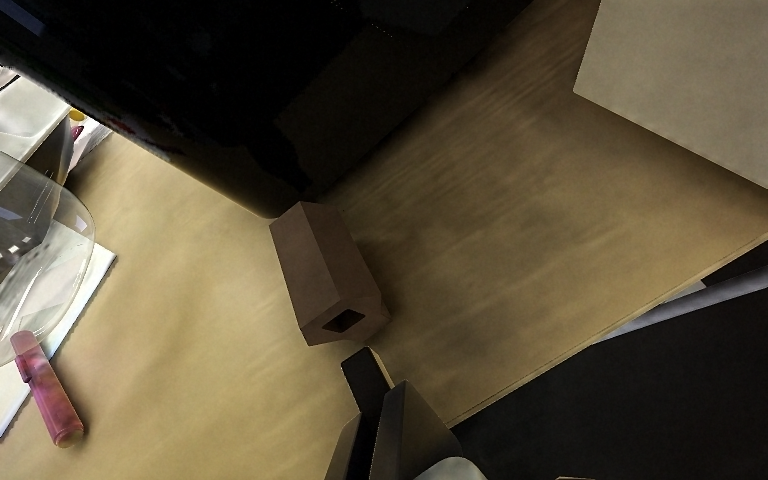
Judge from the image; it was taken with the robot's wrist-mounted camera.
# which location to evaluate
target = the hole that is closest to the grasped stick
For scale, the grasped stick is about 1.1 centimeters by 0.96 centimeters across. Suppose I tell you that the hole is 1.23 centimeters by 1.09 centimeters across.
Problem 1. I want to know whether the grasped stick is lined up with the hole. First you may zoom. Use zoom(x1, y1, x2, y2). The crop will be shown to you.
zoom(250, 250, 420, 420)
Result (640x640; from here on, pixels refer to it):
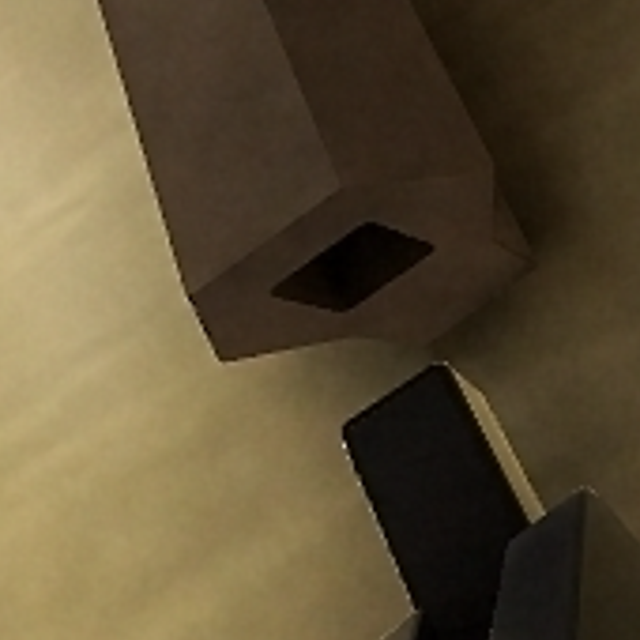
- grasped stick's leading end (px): [410, 405]
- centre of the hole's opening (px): [355, 269]
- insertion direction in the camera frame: [-0.43, -0.71, 0.56]
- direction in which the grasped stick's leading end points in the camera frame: [-0.48, -0.64, 0.60]
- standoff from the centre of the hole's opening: 12.2 mm
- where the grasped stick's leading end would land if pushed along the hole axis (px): [355, 270]
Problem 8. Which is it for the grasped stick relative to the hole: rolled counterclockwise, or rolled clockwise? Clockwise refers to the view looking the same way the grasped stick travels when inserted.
clockwise
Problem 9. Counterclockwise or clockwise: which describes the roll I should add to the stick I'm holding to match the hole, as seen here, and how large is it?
Counterclockwise, 13°.
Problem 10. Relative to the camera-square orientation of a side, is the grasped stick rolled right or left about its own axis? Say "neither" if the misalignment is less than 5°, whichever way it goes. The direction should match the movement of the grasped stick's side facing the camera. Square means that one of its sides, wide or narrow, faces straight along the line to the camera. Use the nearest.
left
